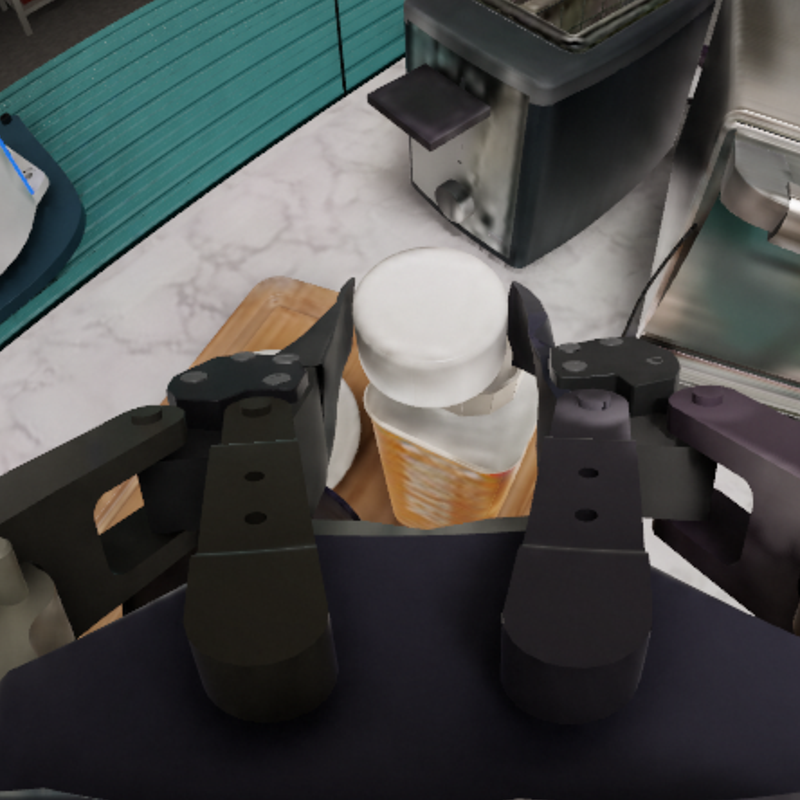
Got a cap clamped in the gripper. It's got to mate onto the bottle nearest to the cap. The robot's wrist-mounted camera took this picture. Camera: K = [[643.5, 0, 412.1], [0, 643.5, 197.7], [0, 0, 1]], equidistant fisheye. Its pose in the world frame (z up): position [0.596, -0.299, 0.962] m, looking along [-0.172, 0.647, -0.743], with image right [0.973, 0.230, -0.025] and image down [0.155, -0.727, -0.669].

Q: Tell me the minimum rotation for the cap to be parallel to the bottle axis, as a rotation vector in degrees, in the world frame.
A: [7, 2, 0]

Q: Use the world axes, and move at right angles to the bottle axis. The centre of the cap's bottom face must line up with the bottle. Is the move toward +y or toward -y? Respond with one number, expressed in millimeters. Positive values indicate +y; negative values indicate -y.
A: 15.5

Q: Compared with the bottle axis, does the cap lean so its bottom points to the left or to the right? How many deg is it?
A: 1.5° right

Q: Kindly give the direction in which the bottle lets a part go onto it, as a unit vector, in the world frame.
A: [0.00, 0.00, -1.00]

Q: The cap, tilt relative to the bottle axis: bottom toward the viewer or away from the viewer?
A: Toward

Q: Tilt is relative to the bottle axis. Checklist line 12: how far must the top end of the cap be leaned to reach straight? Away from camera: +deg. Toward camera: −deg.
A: -7.1°

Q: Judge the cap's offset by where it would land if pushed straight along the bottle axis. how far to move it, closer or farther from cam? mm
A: farther, 13.9 mm

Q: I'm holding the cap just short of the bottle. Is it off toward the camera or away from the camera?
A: It's off toward the camera.

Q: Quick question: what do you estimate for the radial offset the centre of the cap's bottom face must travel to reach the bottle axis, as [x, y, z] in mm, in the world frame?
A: [10.3, 15.5, 0.0]

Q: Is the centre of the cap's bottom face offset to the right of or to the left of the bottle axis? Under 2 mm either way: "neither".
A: Left

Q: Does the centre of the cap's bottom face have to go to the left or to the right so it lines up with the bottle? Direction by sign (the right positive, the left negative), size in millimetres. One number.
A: 12.5

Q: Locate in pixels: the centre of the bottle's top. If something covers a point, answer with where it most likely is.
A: (473, 345)

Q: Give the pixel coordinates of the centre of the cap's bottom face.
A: (432, 346)

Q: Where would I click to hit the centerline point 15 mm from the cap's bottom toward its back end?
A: (431, 314)

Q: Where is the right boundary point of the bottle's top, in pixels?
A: (529, 348)

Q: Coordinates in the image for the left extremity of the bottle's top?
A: (416, 342)

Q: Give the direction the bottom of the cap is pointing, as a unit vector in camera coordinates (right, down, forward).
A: [0.04, 0.76, 0.65]

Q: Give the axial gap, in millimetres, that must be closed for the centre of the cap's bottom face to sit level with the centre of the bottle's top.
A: 23.1 mm

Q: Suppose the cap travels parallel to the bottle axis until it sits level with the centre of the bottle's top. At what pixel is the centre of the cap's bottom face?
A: (432, 381)
